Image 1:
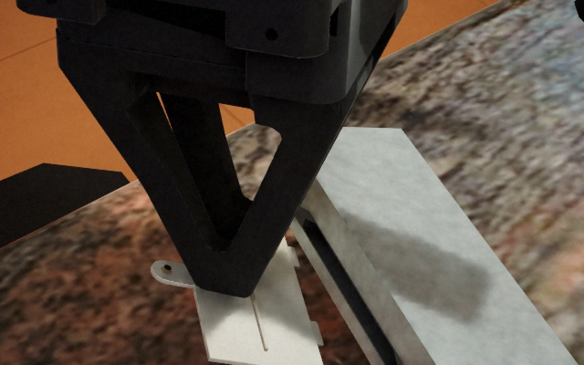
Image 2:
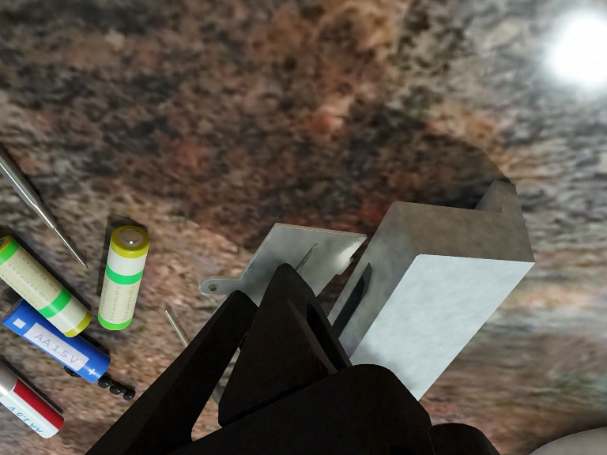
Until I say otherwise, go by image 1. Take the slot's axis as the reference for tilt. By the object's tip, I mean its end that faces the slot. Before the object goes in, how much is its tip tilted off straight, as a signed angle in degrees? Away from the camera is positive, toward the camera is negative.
-2°
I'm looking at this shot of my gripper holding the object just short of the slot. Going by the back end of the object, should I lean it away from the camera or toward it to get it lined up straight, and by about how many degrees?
Toward the camera, 2°
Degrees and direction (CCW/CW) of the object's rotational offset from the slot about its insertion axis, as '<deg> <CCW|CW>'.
4 CW
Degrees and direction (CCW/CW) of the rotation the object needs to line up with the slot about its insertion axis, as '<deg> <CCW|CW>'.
4 CCW
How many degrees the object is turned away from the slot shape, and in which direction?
4° clockwise
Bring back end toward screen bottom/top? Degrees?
Toward screen bottom, 10°
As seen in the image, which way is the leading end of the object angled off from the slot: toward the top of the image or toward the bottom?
bottom
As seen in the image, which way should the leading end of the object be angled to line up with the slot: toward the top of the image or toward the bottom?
top
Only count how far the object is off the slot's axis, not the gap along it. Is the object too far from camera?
Yes
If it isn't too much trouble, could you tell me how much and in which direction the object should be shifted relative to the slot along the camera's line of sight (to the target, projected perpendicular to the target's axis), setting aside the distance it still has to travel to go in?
16.1 mm toward the camera
